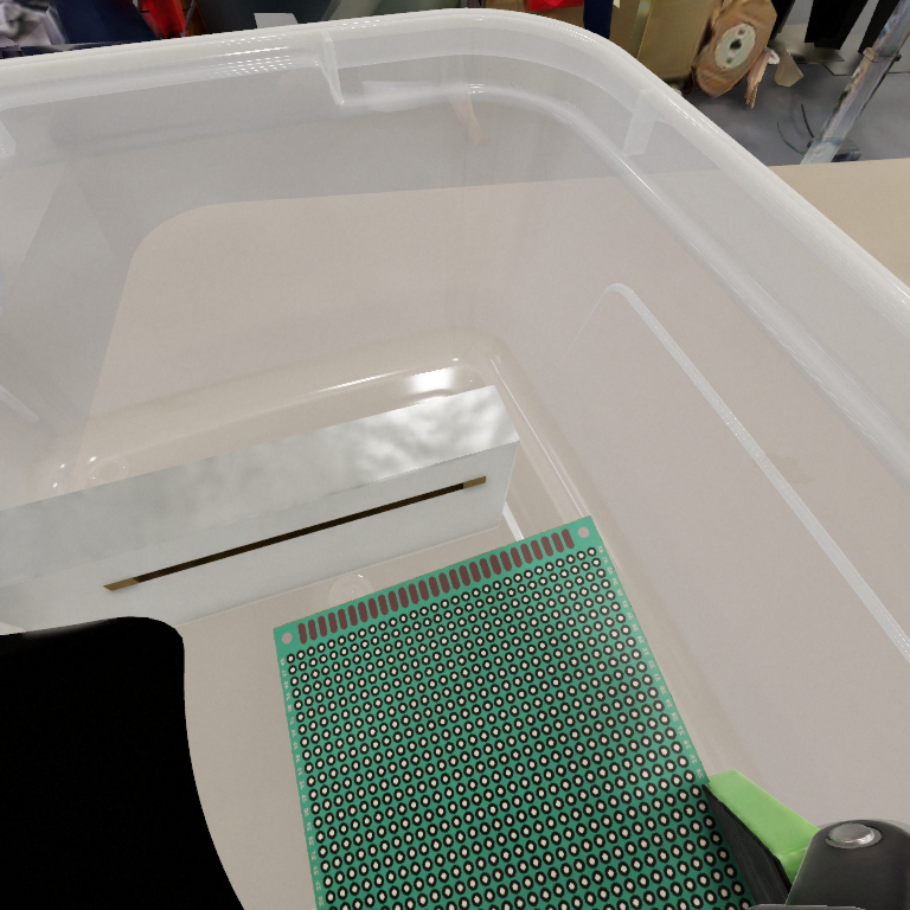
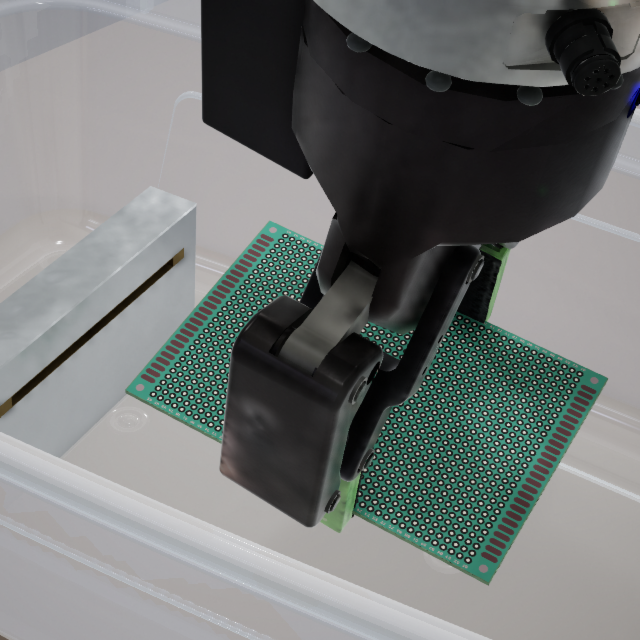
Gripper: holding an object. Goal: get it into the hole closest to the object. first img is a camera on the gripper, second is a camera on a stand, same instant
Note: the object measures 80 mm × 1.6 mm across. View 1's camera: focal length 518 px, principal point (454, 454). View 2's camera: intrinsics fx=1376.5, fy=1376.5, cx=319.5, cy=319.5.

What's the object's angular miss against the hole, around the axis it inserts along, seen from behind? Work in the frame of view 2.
13 degrees counterclockwise
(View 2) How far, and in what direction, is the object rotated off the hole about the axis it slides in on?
13 degrees counterclockwise
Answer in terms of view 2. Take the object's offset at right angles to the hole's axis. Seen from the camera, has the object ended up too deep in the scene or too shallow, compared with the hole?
Too deep
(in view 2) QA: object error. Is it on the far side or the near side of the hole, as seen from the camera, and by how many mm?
Far side, 17.1 mm
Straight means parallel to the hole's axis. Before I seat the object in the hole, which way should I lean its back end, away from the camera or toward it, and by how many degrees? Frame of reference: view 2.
Toward the camera, by 3 degrees.
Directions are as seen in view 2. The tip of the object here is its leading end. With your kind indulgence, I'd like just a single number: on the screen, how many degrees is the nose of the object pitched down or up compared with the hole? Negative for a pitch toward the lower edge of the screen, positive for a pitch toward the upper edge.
+4°
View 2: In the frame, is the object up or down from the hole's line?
It's up from the line in the frame.
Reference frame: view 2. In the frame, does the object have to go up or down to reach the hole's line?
It has to go down in the frame.
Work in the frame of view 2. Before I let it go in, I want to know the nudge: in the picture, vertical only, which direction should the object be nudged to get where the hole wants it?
Down
